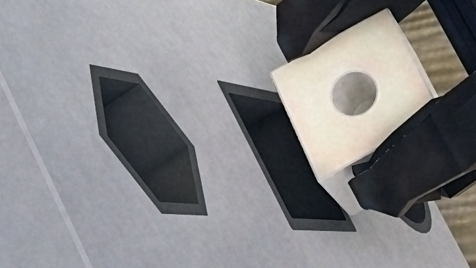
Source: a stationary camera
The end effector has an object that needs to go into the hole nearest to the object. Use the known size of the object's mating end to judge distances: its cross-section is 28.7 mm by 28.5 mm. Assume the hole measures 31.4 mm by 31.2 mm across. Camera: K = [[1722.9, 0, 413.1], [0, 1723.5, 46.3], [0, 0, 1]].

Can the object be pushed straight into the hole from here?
No. Swing the object's tail end 4° toward the top of the picture and 12° toward the viewer, pivoting on its leading end. Twist it 8° anticlockwise, as seen from its tail end. Then push it straight in.

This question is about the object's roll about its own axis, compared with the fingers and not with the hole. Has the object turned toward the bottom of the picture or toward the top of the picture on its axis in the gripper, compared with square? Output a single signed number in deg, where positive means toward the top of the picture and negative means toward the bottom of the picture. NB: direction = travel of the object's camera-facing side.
+6

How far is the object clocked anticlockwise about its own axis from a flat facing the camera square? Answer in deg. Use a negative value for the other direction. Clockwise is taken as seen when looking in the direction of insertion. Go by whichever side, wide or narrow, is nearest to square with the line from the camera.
-23

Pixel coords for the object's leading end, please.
(308, 146)

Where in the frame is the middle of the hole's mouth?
(288, 158)

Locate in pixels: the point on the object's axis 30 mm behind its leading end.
(427, 83)

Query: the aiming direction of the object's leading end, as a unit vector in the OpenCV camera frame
[-0.88, 0.47, 0.02]

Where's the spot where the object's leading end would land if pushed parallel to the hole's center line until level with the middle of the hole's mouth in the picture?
(289, 159)

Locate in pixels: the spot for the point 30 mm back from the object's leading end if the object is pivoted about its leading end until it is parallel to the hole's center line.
(419, 76)

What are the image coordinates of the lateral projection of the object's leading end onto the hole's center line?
(308, 145)
